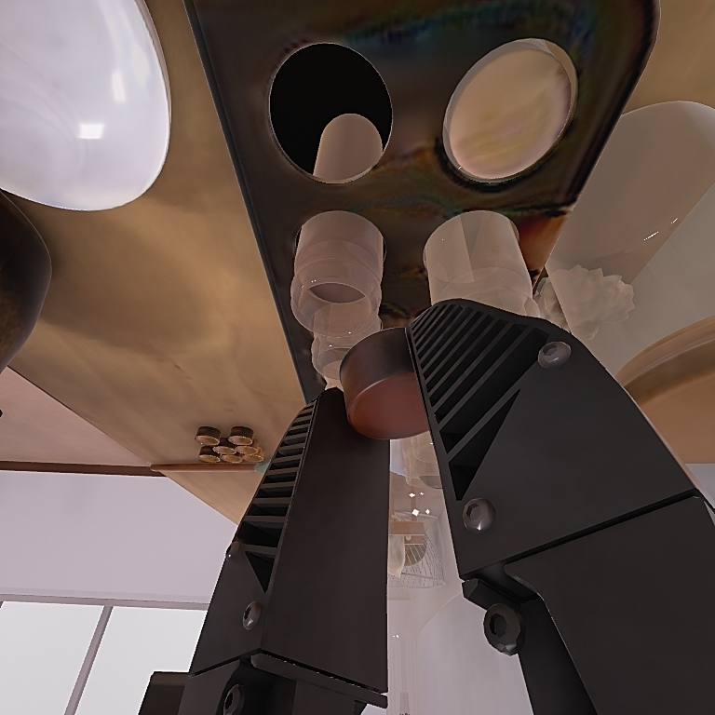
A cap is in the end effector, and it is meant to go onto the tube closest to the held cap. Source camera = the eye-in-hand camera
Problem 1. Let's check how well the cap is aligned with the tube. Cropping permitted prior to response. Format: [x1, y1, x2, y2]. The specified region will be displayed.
[250, 150, 570, 470]
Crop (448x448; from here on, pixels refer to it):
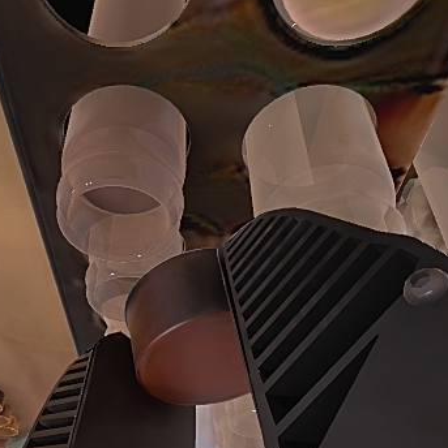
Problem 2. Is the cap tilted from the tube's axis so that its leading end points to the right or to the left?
left
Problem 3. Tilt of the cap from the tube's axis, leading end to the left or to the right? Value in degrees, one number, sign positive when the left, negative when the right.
10
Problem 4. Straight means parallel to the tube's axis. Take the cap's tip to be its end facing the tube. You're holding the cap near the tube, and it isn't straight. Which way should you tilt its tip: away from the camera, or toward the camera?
toward
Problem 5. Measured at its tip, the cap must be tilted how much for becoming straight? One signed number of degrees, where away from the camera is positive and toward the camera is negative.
-8°
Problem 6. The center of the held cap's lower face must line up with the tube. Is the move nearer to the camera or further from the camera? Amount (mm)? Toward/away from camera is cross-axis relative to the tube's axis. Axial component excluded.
nearer, 5.5 mm
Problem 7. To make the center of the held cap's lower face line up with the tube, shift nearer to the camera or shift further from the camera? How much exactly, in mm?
nearer, 5.5 mm
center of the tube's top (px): [118, 226]
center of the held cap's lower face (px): [200, 303]
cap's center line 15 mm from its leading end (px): [217, 364]
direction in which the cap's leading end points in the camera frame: [-0.15, -0.72, 0.68]
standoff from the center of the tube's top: 15.4 mm
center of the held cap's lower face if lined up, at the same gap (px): [112, 284]
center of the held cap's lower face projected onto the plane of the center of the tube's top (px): [198, 245]
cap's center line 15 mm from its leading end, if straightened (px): [201, 371]
